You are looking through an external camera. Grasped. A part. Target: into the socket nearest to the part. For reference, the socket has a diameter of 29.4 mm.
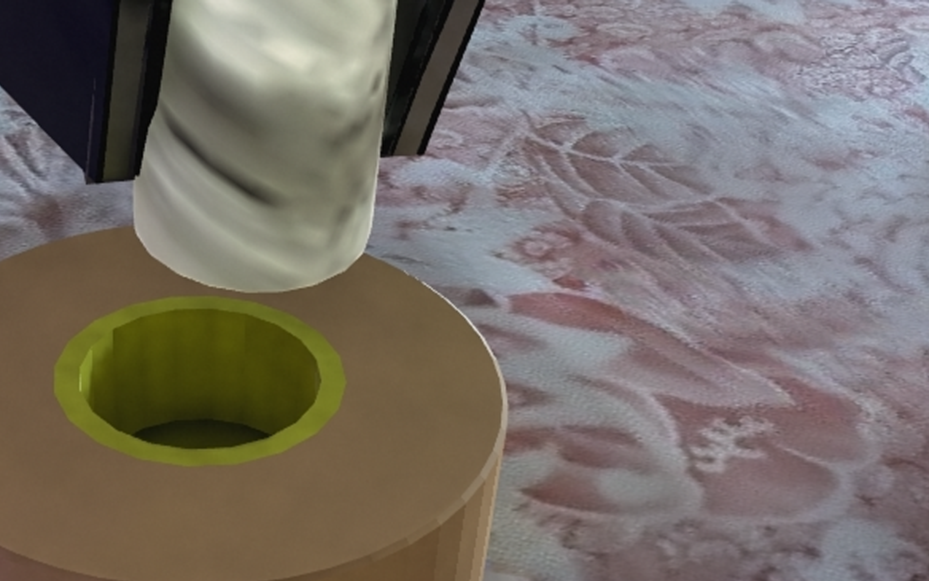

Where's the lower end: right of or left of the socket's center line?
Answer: Right
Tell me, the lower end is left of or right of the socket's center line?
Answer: Right
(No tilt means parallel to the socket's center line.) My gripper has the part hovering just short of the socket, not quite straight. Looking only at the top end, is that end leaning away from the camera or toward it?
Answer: Toward the camera.
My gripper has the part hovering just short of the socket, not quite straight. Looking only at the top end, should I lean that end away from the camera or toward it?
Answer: Away from the camera.
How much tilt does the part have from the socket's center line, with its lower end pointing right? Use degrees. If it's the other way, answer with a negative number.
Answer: -1
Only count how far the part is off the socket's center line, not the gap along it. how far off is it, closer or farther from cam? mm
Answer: closer, 8.1 mm
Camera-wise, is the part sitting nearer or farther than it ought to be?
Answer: nearer
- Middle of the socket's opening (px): [201, 374]
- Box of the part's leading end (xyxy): [134, 174, 367, 299]
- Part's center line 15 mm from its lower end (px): [259, 109]
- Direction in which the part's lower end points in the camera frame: [-0.10, 0.79, 0.61]
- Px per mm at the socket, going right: 8.1
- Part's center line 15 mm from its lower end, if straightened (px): [256, 107]
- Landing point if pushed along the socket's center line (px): [246, 414]
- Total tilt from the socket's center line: 2°
